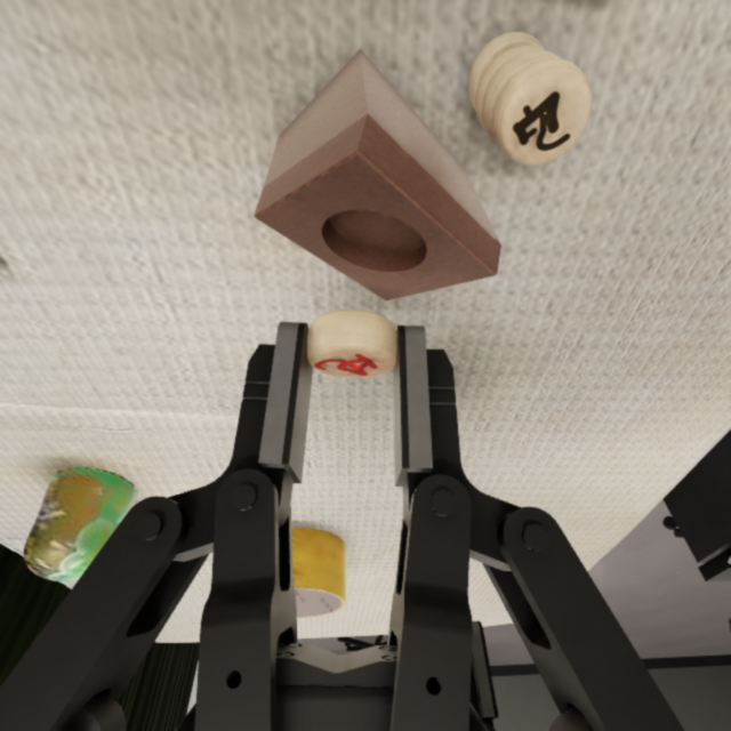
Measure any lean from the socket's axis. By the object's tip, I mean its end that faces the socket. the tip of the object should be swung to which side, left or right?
right
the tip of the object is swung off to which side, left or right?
left
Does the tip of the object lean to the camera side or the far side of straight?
It leans to the far side, by 7°.
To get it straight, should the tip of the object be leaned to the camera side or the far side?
Lean it 7° to the camera side.
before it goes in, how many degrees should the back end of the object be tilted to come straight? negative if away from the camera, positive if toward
-7°
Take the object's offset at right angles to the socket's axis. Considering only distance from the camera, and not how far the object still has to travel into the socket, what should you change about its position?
Move it closer to the camera
